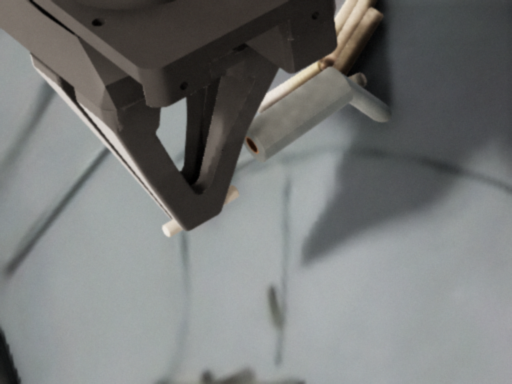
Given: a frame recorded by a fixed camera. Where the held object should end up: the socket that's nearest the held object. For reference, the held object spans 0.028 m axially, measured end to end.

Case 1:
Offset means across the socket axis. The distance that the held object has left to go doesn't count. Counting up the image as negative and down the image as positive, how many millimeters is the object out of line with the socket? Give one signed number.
+9.1 mm
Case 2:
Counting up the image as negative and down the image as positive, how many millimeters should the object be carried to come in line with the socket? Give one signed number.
-9.1 mm
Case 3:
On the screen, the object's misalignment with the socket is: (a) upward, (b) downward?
(b) downward
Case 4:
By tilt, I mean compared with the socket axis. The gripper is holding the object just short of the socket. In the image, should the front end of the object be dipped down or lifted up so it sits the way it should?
up
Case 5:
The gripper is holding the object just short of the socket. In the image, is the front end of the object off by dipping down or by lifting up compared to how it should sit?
down
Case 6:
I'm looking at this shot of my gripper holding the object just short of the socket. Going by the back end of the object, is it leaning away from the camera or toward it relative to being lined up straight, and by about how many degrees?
Toward the camera, 4.2°
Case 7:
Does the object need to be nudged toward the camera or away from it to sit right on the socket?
Toward it
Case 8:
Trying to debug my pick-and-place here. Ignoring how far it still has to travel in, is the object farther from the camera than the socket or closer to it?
Farther
